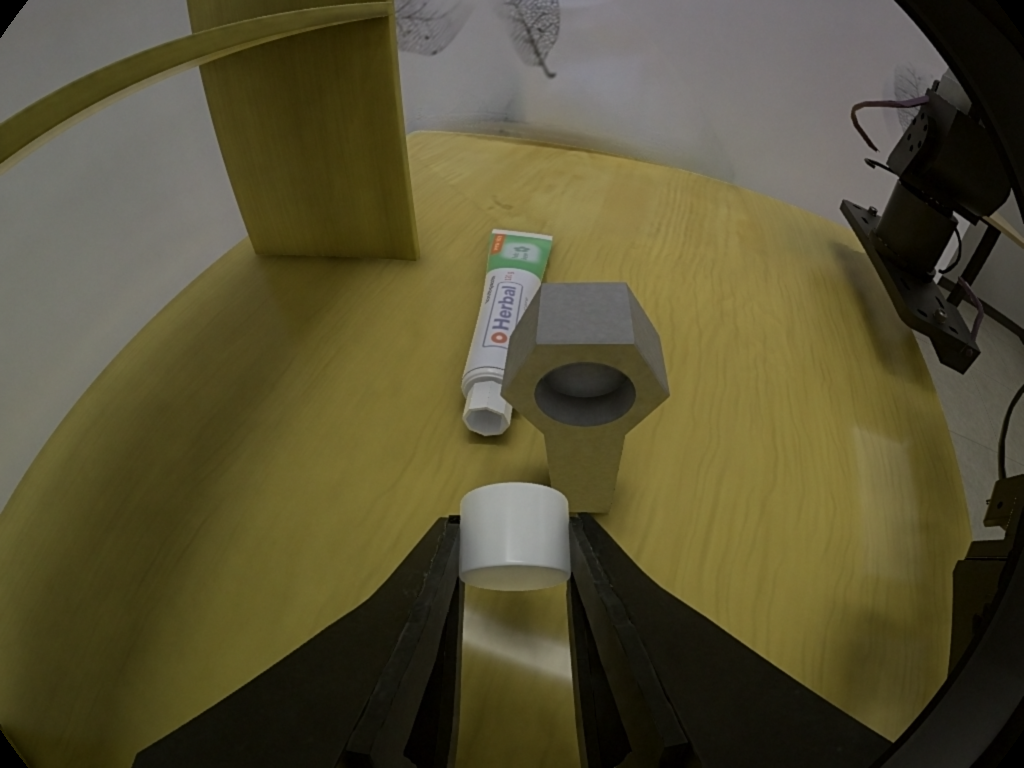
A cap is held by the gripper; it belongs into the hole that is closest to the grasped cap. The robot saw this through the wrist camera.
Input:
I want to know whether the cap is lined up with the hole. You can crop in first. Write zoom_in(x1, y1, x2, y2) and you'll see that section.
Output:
zoom_in(380, 320, 700, 640)
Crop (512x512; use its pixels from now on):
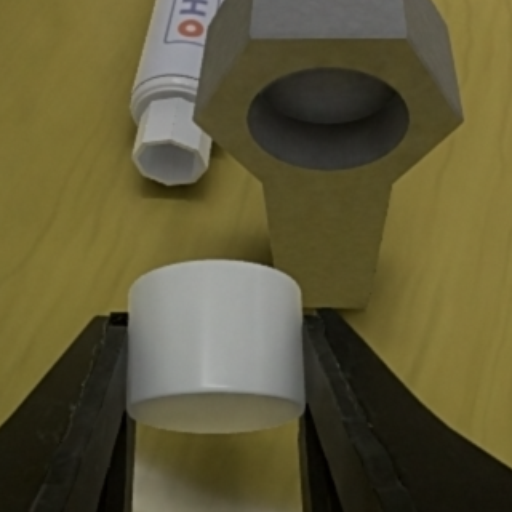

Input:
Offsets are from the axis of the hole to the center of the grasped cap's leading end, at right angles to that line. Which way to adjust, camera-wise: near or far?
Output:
Near.

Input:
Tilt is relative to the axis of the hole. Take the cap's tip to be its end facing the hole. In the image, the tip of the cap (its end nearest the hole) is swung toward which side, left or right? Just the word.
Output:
left
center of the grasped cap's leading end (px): [214, 296]
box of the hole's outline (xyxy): [247, 67, 409, 170]
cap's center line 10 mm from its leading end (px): [215, 360]
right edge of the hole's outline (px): [408, 128]
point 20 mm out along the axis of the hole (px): [327, 229]
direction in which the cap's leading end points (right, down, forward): [0.00, -0.76, 0.65]
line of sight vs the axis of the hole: 51 deg
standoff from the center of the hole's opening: 29.2 mm
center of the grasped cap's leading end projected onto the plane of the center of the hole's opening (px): [233, 140]
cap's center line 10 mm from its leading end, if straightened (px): [207, 359]
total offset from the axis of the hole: 16.8 mm
